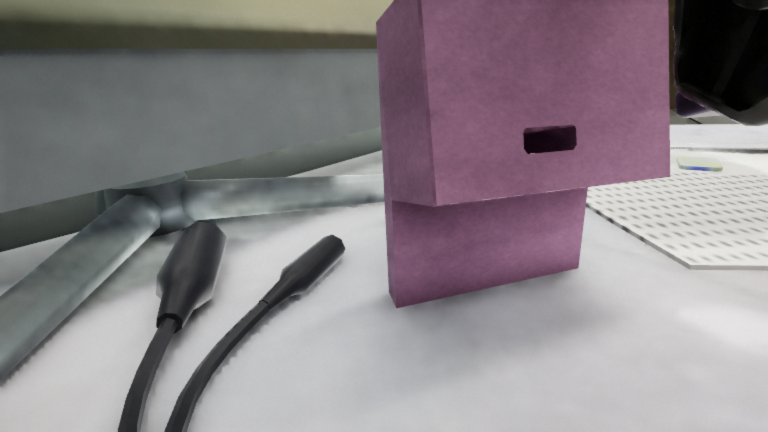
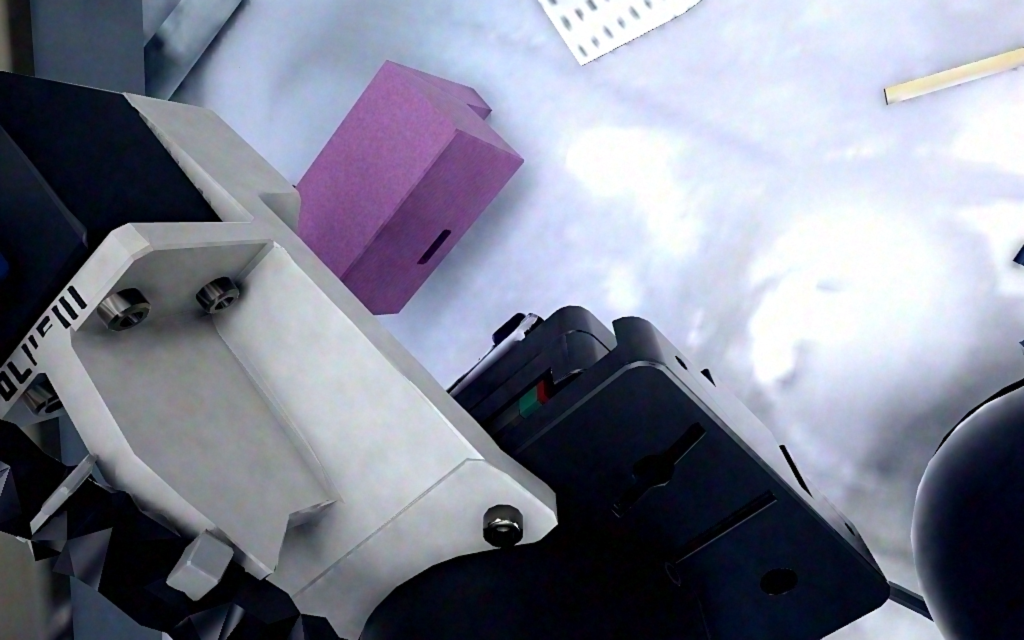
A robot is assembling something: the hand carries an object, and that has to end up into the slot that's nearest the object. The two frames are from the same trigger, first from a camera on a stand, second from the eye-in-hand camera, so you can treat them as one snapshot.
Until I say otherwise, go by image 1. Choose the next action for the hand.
Swing the object's rear end 7 degrees down in the image and 7 degrees away from the camera, pivoting on its leading end. Move the object 2 mm down in the image and 1 mm toward the camera. Then guide it straight in.
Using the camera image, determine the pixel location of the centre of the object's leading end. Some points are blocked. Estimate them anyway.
[704, 104]
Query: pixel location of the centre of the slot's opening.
[550, 139]
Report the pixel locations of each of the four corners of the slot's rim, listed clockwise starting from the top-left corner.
[523, 128], [575, 124], [576, 149], [524, 154]
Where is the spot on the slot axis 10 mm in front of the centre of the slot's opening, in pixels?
[583, 134]
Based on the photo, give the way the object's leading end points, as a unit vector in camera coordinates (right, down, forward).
[-0.17, 0.02, 0.98]
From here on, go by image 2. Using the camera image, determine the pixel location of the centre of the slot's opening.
[434, 247]
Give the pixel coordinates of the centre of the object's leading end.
[506, 323]
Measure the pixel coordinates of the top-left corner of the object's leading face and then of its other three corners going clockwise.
[488, 336], [519, 309], [525, 310], [494, 336]
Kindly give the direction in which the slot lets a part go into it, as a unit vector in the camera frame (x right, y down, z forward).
[-0.67, -0.70, 0.23]
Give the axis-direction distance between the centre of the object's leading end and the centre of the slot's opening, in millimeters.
34 mm
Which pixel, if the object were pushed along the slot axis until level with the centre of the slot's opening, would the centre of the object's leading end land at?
[432, 245]
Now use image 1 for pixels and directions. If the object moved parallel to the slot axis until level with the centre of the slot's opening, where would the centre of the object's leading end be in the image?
[552, 128]
